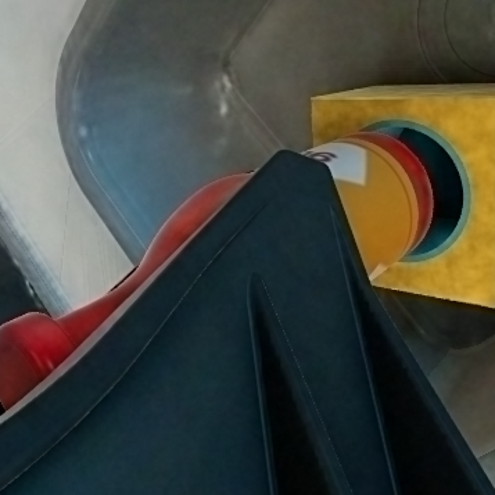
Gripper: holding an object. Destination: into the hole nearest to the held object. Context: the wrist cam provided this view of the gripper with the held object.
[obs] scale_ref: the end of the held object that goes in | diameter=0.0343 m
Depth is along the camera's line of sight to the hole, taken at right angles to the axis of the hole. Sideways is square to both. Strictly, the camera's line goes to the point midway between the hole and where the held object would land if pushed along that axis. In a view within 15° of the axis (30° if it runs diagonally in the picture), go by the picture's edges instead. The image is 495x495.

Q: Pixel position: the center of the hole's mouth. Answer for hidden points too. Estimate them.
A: (396, 192)
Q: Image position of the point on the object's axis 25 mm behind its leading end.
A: (322, 222)
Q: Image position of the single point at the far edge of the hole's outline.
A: (347, 219)
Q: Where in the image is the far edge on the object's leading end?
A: (329, 219)
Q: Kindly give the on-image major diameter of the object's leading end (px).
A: 129
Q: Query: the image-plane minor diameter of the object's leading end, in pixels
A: 109
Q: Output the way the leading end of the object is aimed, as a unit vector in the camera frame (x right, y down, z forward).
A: [0.62, -0.23, 0.75]
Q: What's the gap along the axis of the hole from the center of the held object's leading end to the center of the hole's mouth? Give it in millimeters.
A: 7.4 mm
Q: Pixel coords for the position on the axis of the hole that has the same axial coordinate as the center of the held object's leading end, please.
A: (385, 198)
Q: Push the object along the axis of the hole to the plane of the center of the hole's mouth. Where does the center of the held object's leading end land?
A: (385, 188)
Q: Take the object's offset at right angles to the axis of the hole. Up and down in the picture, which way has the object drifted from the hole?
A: Up
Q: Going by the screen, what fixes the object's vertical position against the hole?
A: Bring it lower
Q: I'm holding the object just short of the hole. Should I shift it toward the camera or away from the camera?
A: I should shift it toward the camera.
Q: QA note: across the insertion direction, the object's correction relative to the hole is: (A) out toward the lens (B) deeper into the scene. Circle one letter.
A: A
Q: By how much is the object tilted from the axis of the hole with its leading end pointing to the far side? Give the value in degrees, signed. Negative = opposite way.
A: -5
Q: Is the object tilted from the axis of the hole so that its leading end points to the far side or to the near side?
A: Near side
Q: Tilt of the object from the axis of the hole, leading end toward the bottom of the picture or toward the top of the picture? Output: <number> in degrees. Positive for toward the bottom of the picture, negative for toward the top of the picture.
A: 0
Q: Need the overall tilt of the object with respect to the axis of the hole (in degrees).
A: 5
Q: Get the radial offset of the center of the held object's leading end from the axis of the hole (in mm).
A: 3.3
